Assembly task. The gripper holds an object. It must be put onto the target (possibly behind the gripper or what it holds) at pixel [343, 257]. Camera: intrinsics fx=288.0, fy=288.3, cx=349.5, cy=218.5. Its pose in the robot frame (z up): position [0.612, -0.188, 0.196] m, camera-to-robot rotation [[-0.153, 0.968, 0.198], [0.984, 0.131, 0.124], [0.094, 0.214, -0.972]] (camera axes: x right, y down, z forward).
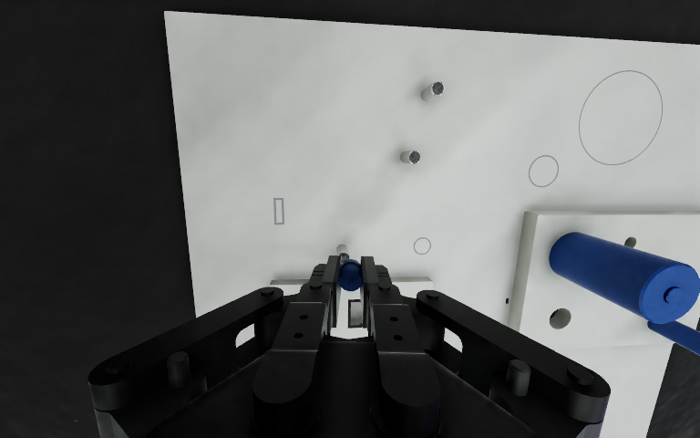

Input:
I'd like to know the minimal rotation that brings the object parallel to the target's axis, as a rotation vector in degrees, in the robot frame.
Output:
[-6, -1, 0]

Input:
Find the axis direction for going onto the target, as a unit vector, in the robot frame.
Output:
[0.00, 0.00, -1.00]

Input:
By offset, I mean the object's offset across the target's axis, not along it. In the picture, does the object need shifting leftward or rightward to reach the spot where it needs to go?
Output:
It needs shifting leftward.

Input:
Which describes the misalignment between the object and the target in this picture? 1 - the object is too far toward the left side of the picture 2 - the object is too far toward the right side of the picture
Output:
2

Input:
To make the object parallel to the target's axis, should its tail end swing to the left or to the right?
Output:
right

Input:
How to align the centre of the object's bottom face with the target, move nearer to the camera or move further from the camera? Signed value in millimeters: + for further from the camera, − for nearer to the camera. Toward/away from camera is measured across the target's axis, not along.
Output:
-1
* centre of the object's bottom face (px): (350, 269)
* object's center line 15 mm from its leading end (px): (350, 280)
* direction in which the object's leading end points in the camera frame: [0.01, -0.22, 0.98]
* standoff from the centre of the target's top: 18 mm
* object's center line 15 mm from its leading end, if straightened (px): (353, 280)
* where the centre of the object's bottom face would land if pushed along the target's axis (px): (348, 258)
